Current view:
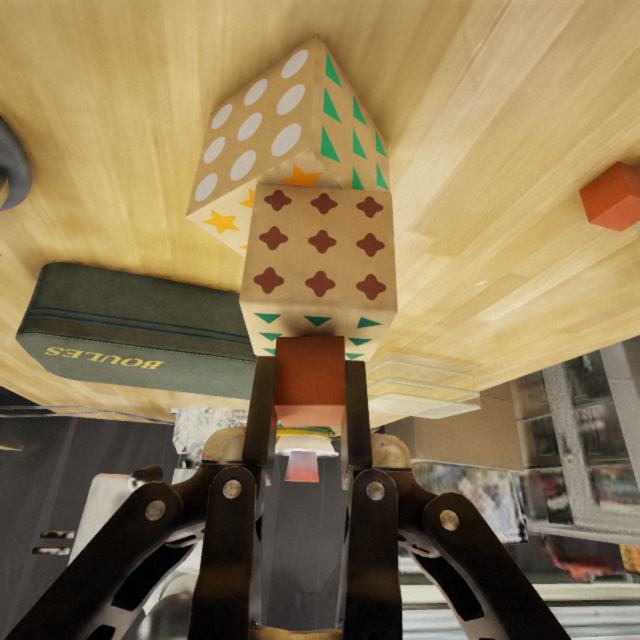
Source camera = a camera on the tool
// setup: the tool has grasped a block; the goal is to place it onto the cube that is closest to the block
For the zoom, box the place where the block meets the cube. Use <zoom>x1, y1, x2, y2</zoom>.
<zoom>130, 260, 400, 530</zoom>
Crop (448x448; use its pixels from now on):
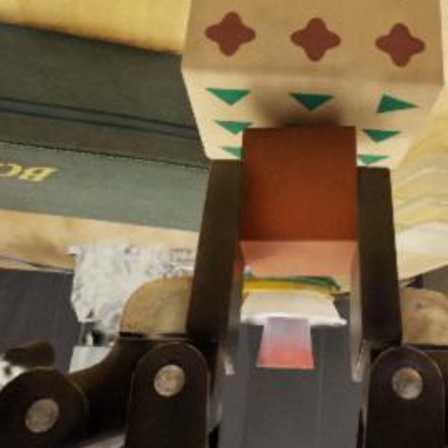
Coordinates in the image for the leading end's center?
(304, 152)
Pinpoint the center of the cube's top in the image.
(307, 130)
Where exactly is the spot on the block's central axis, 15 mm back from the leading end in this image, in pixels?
(302, 213)
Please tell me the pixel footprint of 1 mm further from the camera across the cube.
1.5
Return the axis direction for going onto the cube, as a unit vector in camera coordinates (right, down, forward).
[0.04, -0.91, 0.42]
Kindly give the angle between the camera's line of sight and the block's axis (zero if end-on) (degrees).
64
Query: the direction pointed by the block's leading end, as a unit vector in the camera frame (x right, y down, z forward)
[0.02, -0.86, 0.51]
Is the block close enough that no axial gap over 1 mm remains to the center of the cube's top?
no
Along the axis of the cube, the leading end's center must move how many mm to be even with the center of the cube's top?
6.0 mm
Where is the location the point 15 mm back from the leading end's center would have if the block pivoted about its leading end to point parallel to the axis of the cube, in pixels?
(300, 215)
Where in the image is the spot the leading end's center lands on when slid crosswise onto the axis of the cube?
(305, 154)
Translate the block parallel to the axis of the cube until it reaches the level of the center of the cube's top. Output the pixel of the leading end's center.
(305, 128)
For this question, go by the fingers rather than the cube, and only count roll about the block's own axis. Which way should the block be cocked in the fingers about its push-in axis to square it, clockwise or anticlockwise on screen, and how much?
clockwise, 6°
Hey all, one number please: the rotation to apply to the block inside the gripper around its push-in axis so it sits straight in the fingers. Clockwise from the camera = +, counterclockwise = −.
6°
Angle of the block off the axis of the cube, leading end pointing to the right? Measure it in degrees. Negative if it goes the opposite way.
-1
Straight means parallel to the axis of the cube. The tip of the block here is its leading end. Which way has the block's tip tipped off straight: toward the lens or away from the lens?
Away from the lens, by 6°.
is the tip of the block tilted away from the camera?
yes
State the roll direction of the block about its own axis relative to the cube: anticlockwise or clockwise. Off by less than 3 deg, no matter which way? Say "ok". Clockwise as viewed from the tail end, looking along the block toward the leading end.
anticlockwise
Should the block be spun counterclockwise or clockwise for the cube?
Clockwise
